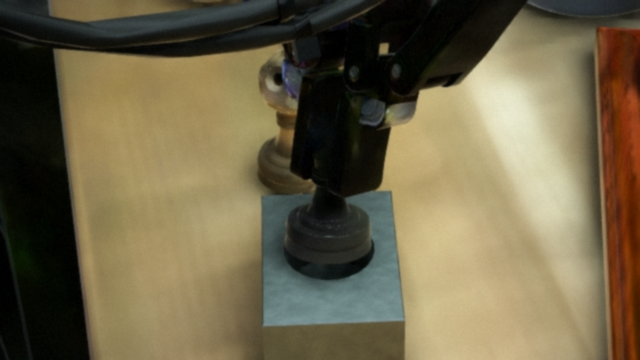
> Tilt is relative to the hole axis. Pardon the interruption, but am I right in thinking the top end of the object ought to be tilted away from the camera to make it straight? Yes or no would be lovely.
No
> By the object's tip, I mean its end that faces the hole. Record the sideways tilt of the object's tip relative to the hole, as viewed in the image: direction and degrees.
Left, 2.4°
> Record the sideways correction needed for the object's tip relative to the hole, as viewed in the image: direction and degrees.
Right, 2.4°
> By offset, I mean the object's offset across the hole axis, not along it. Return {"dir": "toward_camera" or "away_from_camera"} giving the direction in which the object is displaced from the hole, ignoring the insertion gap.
{"dir": "toward_camera"}
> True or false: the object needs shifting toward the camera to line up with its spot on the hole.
False
